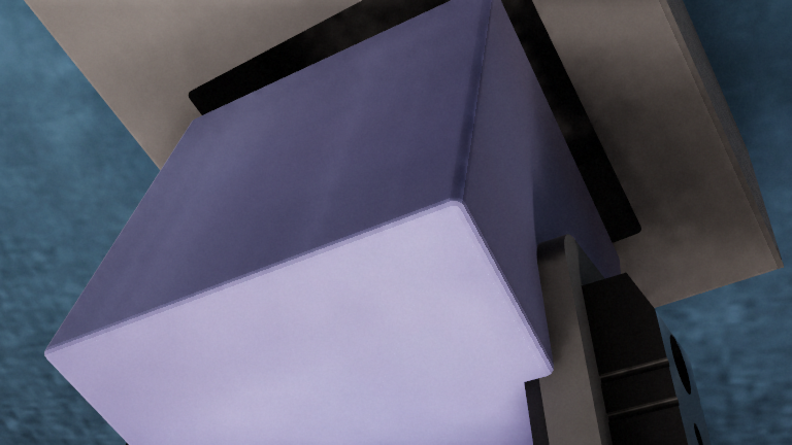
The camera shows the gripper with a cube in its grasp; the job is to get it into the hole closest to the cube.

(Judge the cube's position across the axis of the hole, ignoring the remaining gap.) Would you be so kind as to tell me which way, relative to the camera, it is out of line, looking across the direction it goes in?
Away from the camera

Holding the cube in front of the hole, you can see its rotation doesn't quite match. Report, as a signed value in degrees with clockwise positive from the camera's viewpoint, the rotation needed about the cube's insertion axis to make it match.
-2 degrees

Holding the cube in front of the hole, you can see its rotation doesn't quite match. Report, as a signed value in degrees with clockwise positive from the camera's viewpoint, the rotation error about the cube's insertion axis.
+2 degrees

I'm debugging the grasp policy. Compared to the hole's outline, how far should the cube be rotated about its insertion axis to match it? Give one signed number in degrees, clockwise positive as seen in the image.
-2°
